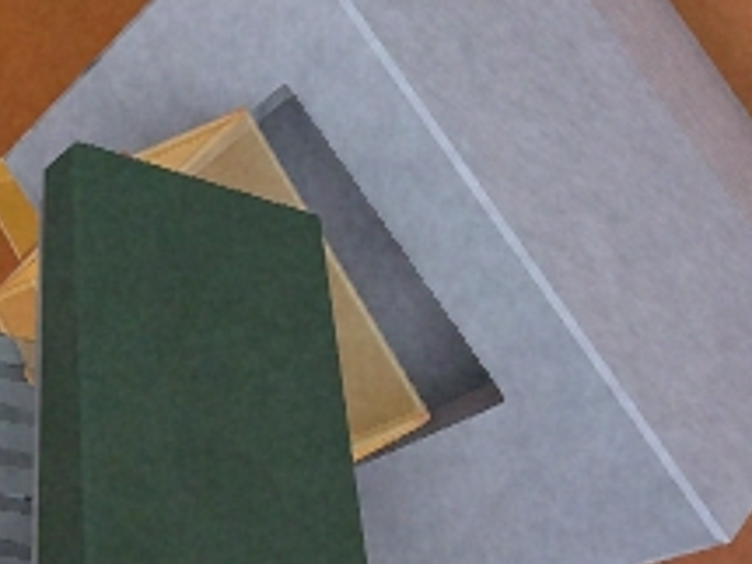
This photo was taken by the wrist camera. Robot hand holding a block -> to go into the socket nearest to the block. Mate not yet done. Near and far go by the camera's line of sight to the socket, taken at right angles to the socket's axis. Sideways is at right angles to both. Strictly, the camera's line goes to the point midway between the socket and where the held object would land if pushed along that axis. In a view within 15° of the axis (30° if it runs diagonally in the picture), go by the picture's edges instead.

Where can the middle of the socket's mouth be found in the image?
(285, 308)

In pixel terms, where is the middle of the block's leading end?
(243, 327)

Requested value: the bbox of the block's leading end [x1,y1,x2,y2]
[91, 103, 435, 523]

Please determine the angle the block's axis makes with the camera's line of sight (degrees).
47°

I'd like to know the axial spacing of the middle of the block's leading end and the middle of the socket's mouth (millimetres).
3.5 mm

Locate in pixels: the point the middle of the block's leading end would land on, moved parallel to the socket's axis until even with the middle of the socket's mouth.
(264, 311)

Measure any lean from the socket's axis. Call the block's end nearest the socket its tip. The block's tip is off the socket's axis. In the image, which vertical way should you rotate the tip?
Up

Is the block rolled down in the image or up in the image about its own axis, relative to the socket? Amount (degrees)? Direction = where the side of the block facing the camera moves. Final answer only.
Up, 3°

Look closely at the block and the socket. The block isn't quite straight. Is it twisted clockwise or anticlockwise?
anticlockwise

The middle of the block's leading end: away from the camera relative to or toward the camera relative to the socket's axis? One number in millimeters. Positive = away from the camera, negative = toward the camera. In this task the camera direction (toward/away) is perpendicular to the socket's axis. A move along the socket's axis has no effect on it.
2.5

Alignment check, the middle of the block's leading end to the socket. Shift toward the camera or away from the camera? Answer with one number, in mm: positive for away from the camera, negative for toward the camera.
-2.5

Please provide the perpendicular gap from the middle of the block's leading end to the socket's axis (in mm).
2.6 mm
